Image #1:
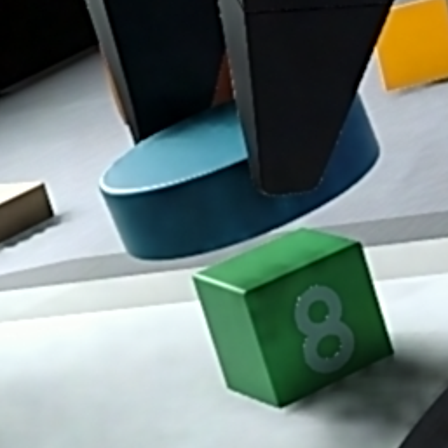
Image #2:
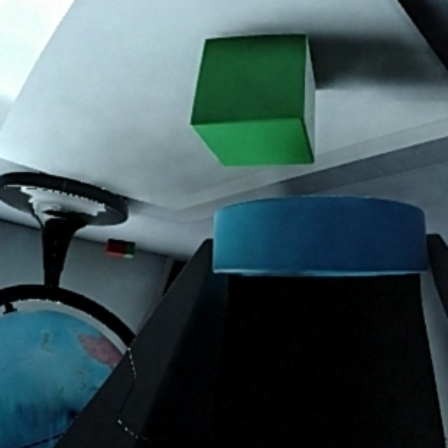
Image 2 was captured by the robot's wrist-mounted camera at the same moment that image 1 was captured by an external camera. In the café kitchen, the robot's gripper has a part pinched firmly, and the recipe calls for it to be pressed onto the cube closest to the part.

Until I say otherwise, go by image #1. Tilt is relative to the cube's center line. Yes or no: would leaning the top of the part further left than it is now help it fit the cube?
no

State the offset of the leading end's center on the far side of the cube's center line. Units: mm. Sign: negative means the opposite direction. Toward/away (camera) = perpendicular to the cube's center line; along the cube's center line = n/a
-16.6

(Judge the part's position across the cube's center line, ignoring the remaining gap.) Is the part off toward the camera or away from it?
toward

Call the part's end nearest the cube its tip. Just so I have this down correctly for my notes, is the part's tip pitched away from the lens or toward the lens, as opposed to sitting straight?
Away

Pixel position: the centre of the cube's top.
x=274, y=257

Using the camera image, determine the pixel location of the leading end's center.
x=254, y=199

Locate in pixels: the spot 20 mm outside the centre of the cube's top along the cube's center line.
x=245, y=164

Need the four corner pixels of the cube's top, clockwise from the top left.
x=188, y=274, x=303, y=224, x=363, y=239, x=243, y=293

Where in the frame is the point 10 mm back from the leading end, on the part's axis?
x=235, y=151

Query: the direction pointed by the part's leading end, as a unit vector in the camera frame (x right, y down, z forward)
[0.34, 0.92, 0.21]

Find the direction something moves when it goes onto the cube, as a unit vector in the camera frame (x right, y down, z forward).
[0.27, 0.95, 0.18]

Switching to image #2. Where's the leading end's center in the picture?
x=319, y=217

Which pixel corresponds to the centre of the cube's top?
x=257, y=147

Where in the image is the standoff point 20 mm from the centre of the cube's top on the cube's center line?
x=252, y=225

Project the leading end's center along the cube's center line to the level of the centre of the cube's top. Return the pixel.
x=319, y=155

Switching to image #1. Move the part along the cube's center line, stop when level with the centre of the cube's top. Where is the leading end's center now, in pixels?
x=279, y=280
